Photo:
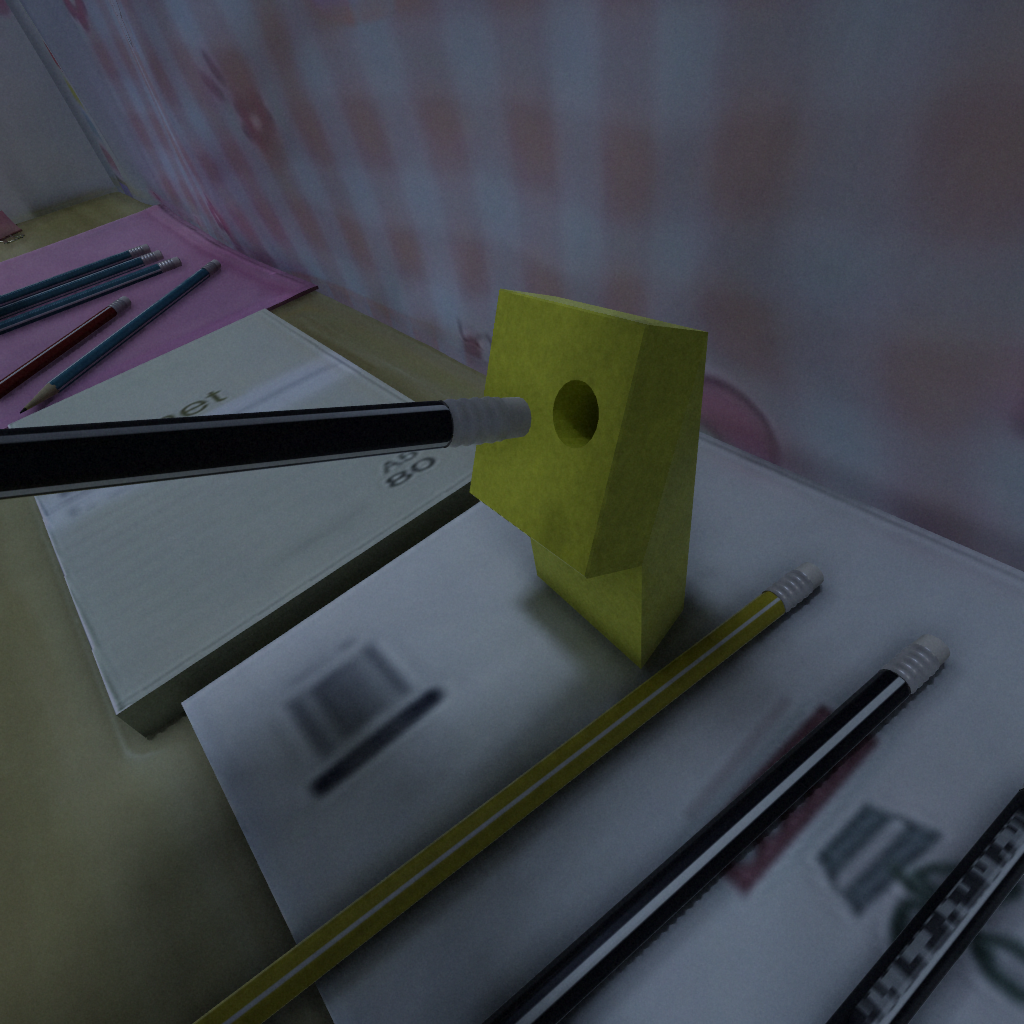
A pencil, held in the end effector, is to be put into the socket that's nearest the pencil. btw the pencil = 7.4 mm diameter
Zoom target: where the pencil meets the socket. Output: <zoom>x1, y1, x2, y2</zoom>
<zoom>280, 220, 650, 590</zoom>
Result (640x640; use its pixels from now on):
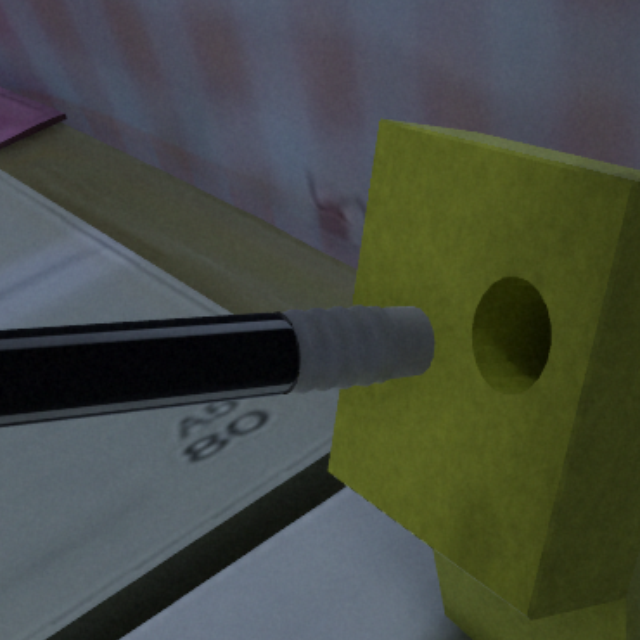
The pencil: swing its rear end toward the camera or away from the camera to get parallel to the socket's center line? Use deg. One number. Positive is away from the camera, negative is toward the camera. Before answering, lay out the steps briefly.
Leading end at (419, 340)
30 mm back along its center line: (116, 368)
If it were straight, that would be at (117, 344)
The difference has a component of 3.1 px away from the camera
At about 4.75 px/mm, that's 3.1 / 4.75 = 0.7 mm
Its rear end leans asin(0.7 / 30) = 1° that way, so its leading end points toward the camera
=> -1
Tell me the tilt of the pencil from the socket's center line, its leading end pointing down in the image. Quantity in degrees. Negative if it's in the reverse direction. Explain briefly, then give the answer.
Leading end at (419, 340)
30 mm back along its center line: (116, 368)
If it were straight, that would be at (117, 344)
The difference has a component of 23.8 px down in the image
At about 12.78 px/mm, that's 23.8 / 12.78 = 1.9 mm
Its rear end leans asin(1.9 / 30) = 4° that way, so its leading end points up in the image
=> -4
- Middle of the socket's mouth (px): (509, 336)
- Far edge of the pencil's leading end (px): (399, 340)
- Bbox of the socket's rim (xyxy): [471, 276, 551, 394]
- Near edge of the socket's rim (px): (551, 335)
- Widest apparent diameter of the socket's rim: 119 px
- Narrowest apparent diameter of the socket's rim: 79 px
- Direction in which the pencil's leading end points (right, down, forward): [0.81, -0.16, 0.56]
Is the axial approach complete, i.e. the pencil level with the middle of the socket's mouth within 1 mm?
No
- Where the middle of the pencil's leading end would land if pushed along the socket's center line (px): (511, 339)
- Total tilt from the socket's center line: 4°
